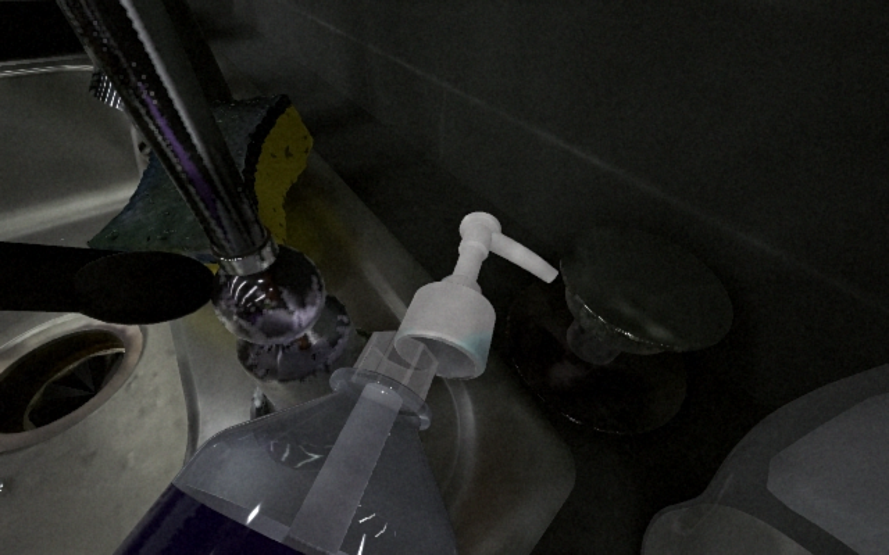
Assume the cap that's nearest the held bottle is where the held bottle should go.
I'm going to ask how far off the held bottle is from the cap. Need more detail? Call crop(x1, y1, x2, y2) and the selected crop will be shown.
crop(200, 235, 520, 555)
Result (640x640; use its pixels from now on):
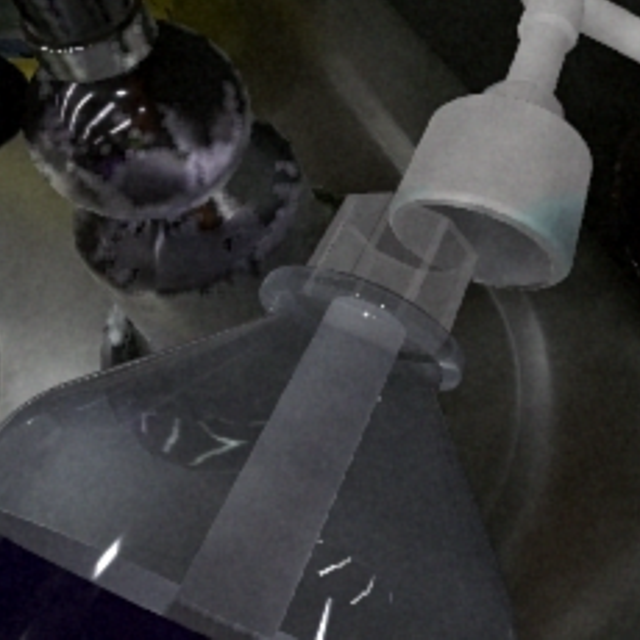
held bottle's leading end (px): (407, 237)
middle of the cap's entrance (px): (475, 246)
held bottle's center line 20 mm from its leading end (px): (329, 400)
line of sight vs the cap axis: 67°
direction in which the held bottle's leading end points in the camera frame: [0.31, -0.68, 0.67]
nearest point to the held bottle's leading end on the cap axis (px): (470, 261)
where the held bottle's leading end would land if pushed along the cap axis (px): (413, 222)
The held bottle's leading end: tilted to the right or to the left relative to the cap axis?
right
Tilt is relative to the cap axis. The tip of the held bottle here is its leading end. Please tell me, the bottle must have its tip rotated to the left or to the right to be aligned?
To the left.
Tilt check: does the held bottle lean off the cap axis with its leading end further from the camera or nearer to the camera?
further
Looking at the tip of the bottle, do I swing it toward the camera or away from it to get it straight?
Toward
